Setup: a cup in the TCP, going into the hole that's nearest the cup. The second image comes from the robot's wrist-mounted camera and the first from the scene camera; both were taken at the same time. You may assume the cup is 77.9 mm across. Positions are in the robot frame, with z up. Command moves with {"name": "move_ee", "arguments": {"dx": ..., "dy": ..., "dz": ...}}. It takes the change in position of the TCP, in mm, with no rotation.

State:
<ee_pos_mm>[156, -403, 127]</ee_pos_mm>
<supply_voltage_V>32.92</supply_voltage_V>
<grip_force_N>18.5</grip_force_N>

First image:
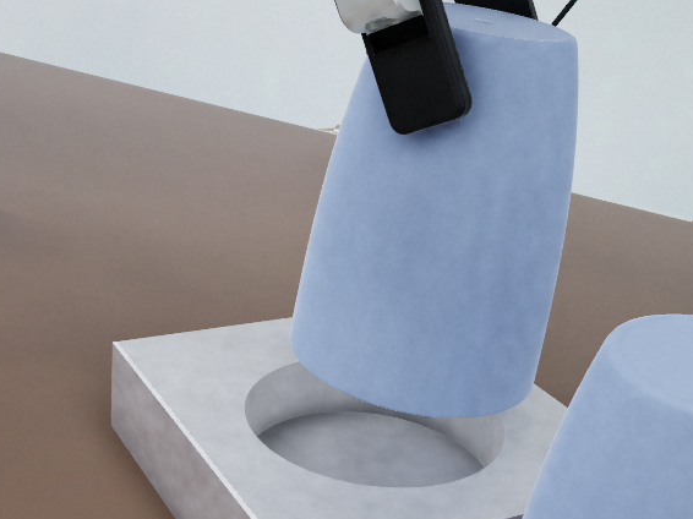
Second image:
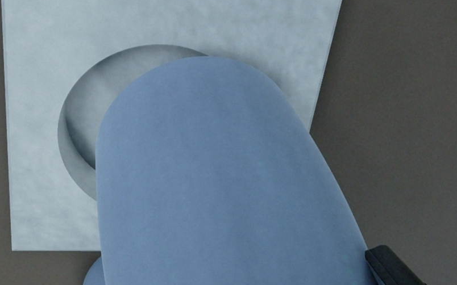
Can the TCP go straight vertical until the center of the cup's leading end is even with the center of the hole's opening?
{"name": "move_ee", "arguments": {"dx": 0, "dy": 0, "dz": -16}}

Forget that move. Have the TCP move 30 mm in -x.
{"name": "move_ee", "arguments": {"dx": -30, "dy": 0, "dz": 0}}
